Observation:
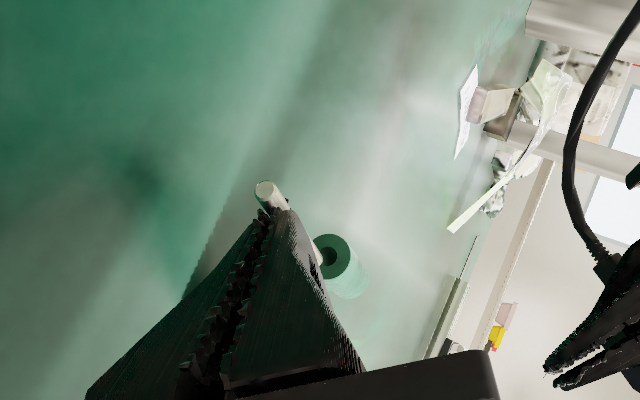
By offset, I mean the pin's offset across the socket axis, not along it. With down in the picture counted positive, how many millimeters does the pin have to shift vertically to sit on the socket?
-3 mm
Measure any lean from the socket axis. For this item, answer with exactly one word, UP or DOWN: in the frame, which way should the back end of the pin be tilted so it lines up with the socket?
DOWN
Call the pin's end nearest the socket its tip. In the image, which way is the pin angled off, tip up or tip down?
Tip down
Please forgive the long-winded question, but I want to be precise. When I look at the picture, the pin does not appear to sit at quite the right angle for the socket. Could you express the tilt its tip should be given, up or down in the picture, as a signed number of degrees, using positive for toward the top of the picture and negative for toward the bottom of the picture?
+6°
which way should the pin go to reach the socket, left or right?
right
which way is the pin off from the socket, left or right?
left
